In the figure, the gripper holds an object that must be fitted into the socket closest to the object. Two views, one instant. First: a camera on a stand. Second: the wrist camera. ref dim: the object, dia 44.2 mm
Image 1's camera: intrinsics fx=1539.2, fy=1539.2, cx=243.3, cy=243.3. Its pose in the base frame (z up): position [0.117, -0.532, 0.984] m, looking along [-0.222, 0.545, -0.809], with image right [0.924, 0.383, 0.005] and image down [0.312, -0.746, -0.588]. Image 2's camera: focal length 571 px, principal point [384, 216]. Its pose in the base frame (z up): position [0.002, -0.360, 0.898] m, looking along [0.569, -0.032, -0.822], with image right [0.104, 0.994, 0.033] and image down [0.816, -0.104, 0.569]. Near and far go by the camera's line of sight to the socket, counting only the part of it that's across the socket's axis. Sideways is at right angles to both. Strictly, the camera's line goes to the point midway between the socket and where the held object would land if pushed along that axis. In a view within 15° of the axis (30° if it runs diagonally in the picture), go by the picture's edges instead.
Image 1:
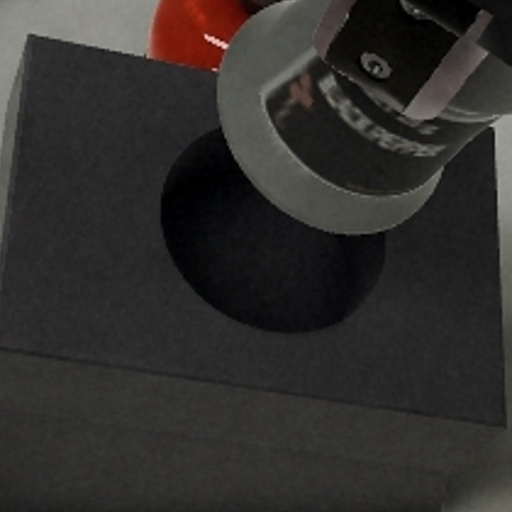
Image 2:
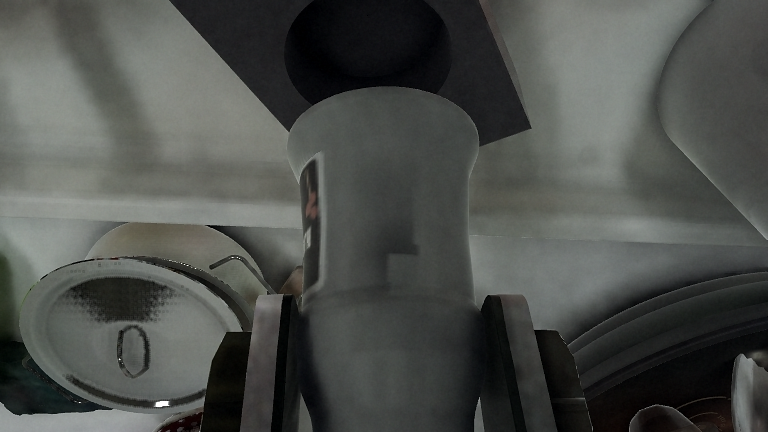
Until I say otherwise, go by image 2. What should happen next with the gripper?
Swing the object's tail end 9.7 degrees toward the viewer, pivoting on its leading end. Move the object 2.7 mm to the left and 2.3 mm away from the viewer. Then slide it straight in.
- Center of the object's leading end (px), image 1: [330, 117]
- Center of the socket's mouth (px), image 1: [275, 224]
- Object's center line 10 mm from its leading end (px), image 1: [357, 93]
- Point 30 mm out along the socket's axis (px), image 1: [326, 147]
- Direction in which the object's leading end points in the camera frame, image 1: [-0.42, 0.34, 0.84]
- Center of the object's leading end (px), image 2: [382, 146]
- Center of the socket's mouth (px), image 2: [368, 61]
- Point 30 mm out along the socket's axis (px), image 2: [371, 140]
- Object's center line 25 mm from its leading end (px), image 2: [386, 244]
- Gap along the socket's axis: 34.4 mm
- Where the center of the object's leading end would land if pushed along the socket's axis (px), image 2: [378, 53]
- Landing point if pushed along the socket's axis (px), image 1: [271, 207]

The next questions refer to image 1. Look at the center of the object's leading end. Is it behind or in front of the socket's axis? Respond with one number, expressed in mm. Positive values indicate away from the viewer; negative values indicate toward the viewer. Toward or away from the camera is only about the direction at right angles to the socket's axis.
2.7

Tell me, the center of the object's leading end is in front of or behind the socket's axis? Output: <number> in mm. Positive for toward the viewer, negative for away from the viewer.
-2.7

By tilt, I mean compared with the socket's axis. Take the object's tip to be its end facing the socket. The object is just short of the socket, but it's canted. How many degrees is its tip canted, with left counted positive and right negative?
+9.7°

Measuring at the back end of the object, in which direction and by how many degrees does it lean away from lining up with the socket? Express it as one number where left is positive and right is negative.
-9.7°
